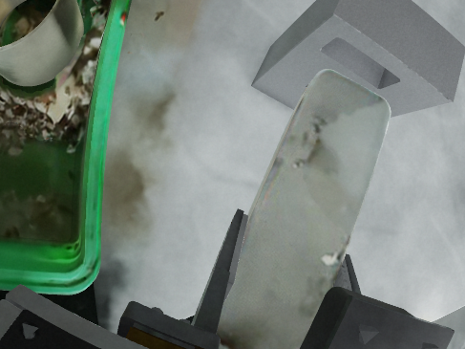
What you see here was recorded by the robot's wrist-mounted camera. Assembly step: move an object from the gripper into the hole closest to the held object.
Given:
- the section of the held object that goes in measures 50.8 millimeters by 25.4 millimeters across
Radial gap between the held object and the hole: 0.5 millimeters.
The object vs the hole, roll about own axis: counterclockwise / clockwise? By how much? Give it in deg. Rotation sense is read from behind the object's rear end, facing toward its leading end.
10 deg counterclockwise
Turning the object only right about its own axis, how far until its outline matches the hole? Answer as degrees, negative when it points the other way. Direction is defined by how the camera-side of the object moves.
+10
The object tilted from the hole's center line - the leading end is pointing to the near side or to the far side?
Far side
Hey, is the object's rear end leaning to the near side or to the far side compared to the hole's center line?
Near side
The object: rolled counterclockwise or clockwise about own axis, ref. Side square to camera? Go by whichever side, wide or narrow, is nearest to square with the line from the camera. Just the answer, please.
Clockwise
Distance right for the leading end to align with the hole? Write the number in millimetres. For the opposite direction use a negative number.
-0.4
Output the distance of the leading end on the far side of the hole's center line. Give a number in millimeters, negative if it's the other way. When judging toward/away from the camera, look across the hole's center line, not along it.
-10.2
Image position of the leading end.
[350, 91]
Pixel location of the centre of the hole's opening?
[360, 64]
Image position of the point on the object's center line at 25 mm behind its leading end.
[337, 126]
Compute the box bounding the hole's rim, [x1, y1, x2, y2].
[318, 35, 402, 89]
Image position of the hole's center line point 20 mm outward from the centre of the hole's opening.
[350, 90]
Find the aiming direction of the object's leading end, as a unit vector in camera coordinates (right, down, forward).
[0.36, -0.89, 0.28]
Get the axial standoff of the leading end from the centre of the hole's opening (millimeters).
25.9
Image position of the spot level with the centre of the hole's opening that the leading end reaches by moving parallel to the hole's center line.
[364, 57]
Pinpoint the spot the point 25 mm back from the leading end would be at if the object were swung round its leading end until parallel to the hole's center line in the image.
[336, 128]
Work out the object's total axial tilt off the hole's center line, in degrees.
7
